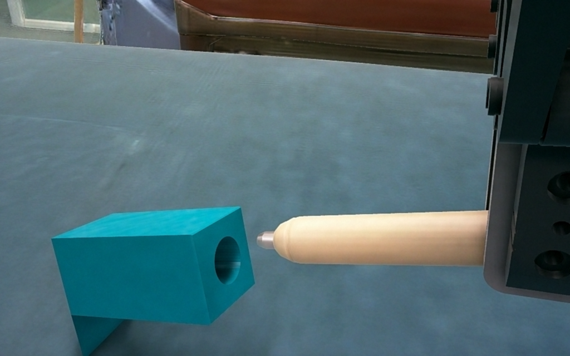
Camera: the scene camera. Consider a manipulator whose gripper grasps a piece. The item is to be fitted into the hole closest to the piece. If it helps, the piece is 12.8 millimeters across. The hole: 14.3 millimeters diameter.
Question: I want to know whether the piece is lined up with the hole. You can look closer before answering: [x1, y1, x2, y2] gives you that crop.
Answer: [190, 86, 460, 356]
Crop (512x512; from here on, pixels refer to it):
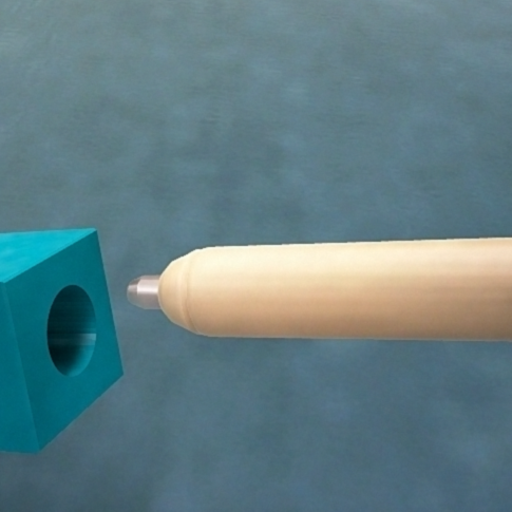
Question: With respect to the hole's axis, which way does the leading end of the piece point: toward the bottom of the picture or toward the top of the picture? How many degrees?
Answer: 1 degree up
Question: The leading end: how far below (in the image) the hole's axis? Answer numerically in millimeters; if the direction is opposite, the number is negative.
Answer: -5.7
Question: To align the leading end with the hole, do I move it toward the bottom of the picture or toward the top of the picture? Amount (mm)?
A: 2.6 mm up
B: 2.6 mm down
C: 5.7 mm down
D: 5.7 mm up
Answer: C
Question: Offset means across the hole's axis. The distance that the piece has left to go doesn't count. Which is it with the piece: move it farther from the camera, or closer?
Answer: Move it farther from the camera, 3.4 mm.
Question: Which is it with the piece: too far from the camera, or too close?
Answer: Too close to the camera, 3.4 mm.
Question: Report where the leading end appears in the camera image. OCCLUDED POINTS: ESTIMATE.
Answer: [130, 292]
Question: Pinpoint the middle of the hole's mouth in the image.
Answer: [72, 330]
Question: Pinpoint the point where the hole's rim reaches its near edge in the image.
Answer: [46, 331]
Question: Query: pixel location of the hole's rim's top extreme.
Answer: [73, 284]
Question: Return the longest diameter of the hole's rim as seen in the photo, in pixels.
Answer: 92
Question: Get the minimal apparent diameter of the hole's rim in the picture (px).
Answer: 49
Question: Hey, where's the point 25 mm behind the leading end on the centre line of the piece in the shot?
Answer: [289, 291]
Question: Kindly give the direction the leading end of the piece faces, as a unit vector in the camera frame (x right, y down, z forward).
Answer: [-0.90, 0.06, 0.44]
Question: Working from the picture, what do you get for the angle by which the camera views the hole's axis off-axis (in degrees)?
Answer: 57
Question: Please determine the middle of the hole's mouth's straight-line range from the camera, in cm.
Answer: 14.5 cm
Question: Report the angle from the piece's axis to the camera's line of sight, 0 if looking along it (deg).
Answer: 61
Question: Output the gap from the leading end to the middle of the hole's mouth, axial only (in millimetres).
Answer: 12.4
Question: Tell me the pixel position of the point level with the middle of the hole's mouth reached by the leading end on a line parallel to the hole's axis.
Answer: [61, 293]
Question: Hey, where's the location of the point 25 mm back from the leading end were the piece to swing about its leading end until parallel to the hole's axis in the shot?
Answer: [289, 289]
